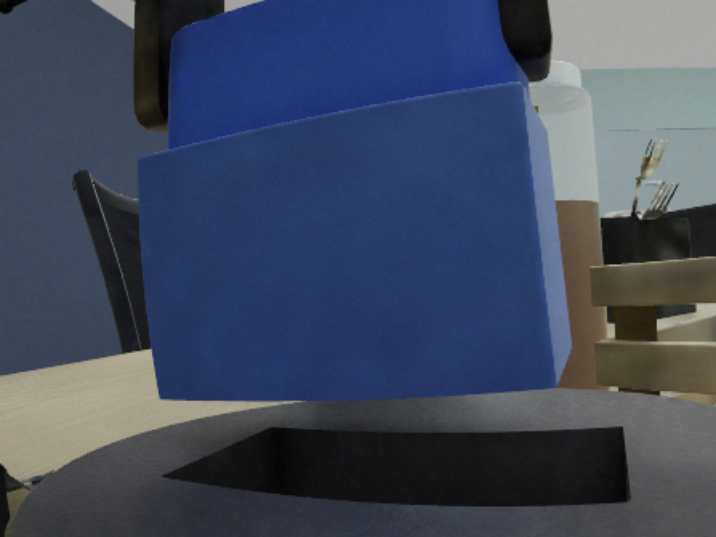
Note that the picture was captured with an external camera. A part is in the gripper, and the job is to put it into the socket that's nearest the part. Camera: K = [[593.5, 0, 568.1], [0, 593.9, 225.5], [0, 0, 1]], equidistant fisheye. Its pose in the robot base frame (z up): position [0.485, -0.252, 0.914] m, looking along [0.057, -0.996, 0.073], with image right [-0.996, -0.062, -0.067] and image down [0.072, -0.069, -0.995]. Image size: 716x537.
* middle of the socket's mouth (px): [400, 461]
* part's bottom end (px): [367, 377]
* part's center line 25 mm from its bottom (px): [348, 219]
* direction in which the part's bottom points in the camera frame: [0.11, 0.99, -0.04]
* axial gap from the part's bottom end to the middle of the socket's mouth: 11.1 mm
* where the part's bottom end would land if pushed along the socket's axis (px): [374, 445]
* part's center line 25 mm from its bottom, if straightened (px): [357, 218]
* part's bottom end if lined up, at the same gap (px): [392, 387]

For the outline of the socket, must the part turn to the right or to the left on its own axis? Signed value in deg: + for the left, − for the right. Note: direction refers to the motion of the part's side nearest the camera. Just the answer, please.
-1

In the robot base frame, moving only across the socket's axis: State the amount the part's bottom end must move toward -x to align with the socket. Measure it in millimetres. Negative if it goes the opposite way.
7.1

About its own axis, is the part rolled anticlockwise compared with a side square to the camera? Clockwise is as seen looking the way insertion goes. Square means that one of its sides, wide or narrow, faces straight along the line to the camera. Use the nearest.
no

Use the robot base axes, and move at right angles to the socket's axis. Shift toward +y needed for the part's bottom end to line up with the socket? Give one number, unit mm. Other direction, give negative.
7.6

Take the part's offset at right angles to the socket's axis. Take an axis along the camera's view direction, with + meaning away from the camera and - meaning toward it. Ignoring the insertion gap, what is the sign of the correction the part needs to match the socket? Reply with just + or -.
-

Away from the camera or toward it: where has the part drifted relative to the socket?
Away from it

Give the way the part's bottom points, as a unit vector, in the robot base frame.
[-0.04, -0.03, -1.00]

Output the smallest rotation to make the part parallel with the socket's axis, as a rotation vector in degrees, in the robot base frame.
[2, -3, 0]

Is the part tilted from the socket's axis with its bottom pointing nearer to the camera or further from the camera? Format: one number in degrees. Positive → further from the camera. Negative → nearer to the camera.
1

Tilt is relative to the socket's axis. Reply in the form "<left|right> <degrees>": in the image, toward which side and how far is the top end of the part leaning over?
left 3
